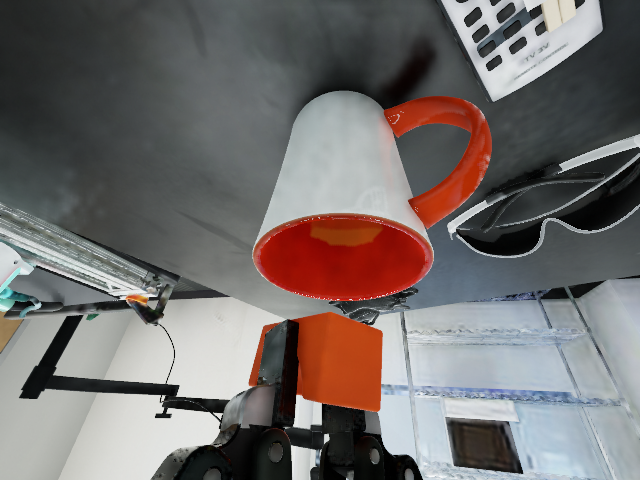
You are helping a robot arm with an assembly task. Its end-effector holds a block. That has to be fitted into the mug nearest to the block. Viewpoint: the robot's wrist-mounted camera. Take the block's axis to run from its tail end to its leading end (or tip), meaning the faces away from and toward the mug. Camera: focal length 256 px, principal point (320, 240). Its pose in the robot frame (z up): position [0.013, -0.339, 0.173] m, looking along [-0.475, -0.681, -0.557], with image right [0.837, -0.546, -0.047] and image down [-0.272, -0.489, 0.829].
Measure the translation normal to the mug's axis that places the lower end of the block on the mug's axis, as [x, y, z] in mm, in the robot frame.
[14.6, 1.5, 0.0]
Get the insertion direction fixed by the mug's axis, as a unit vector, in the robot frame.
[0.00, 0.00, -1.00]
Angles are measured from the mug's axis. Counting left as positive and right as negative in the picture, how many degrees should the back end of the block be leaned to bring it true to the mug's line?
-6°
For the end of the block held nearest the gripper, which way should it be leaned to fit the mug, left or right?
right
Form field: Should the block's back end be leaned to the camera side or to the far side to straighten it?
The back end should be leaned 3° to the camera side.
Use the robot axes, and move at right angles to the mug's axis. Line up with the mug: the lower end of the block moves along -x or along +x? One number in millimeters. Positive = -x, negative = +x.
-14.6
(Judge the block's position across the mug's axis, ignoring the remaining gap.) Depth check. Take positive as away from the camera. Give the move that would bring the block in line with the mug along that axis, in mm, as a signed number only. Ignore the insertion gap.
-9.0
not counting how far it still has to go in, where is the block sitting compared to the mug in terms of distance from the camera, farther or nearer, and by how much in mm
farther, 9.0 mm
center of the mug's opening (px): (340, 270)
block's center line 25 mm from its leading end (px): (306, 385)
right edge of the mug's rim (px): (422, 273)
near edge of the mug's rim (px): (346, 219)
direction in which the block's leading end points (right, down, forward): [0.16, -0.85, 0.51]
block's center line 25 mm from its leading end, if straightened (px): (312, 385)
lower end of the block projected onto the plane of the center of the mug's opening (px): (318, 277)
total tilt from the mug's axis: 7°
